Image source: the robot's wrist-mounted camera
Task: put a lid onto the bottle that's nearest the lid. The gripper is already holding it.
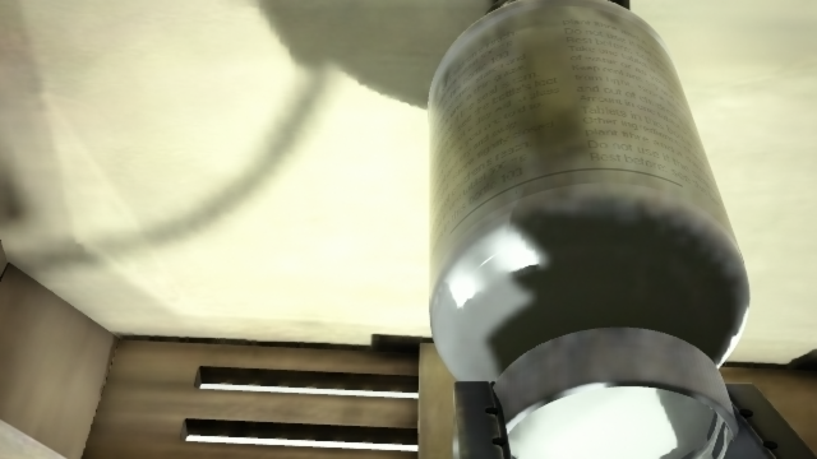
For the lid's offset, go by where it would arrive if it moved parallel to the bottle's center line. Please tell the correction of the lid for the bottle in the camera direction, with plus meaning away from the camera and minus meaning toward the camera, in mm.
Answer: -6.7 mm
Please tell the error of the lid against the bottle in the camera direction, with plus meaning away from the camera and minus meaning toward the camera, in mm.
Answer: +6.7 mm
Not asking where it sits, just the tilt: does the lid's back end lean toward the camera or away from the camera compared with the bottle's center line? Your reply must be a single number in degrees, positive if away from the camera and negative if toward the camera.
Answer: 0
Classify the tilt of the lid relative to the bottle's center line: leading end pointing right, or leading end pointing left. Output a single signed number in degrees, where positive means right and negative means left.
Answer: 0
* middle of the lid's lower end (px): x=604, y=405
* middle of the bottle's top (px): x=590, y=334
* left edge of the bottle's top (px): x=442, y=355
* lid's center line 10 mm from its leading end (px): x=612, y=455
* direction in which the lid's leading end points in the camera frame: [0.02, -0.66, 0.75]
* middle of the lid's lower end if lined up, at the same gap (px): x=598, y=380
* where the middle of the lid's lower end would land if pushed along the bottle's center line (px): x=596, y=359
